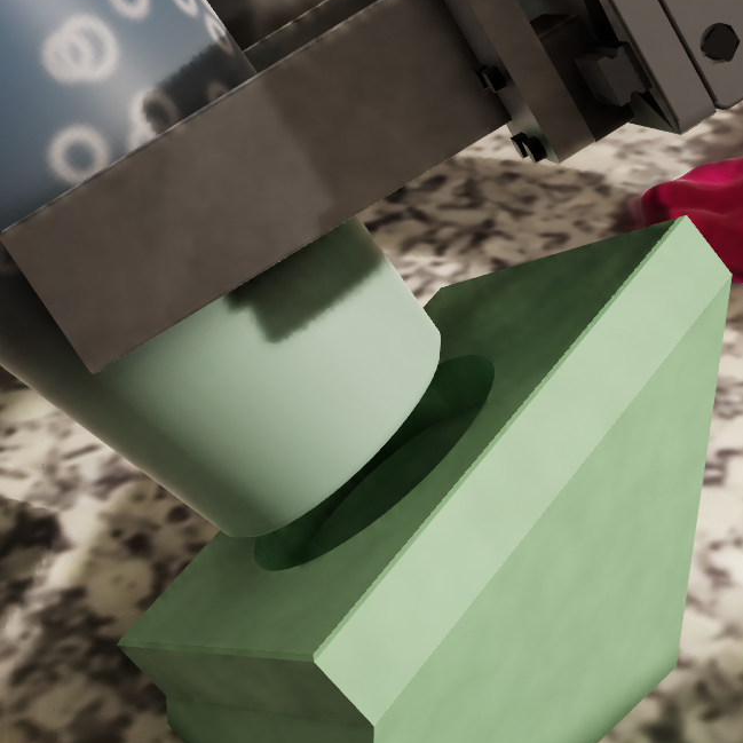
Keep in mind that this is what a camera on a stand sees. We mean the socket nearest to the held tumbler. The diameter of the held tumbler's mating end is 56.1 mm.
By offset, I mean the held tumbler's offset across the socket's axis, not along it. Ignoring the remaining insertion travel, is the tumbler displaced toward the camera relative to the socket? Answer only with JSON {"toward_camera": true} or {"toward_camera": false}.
{"toward_camera": false}

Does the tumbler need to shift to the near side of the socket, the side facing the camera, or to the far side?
near

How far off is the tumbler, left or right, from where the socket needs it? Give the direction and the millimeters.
2.0 mm left

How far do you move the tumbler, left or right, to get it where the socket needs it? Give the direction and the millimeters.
2.0 mm right

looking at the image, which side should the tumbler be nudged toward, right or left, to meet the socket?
right

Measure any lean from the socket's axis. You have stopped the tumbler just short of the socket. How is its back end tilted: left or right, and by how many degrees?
Left, 3°

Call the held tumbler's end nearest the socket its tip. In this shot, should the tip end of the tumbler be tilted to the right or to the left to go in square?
It should be tilted to the left.
